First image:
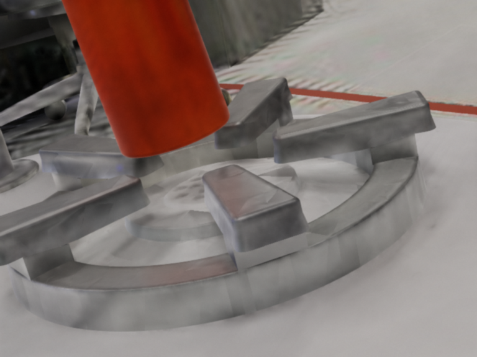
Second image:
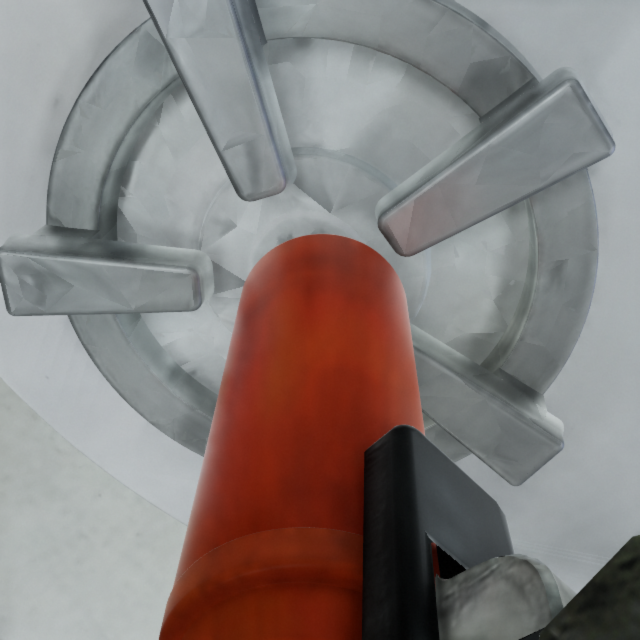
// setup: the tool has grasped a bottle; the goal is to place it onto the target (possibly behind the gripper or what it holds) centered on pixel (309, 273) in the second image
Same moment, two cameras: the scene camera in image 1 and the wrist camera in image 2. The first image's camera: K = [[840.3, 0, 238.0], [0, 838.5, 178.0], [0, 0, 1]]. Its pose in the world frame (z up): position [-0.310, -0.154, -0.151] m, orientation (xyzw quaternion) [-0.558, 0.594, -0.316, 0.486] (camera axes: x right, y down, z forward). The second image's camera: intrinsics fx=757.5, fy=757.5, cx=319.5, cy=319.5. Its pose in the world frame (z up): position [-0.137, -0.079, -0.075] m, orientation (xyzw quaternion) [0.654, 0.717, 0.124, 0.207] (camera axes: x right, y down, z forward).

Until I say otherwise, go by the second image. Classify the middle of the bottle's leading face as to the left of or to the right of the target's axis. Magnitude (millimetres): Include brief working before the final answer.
Leading end at (323, 308), target at (309, 273)
Gap along the axis ≈ 17.7 mm
Pushed straight on, it lands at (333, 276)
Its miss has a component of 24.1 px to the right
Scale that way ≈ 4.23 px/mm
Offset = 24.1 / 4.23 = 5.7 mm
Answer: Right, 5.7 mm

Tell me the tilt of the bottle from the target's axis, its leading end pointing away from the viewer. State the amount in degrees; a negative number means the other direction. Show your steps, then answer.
Leading end at (323, 308)
50 mm back along its center line: (311, 456)
If it were straight, that would be at (281, 447)
The difference has a component of 0.0 px toward the viewer
At about 5.1 px/mm, that's 0.0 / 5.1 = 0.0 mm
Its tail end leans asin(0.0 / 50) = 0° that way
Answer: 0
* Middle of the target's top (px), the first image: (208, 185)
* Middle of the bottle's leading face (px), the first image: (176, 136)
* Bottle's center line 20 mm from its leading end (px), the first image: (154, 75)
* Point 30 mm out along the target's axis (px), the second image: (286, 331)
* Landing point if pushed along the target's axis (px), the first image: (190, 188)
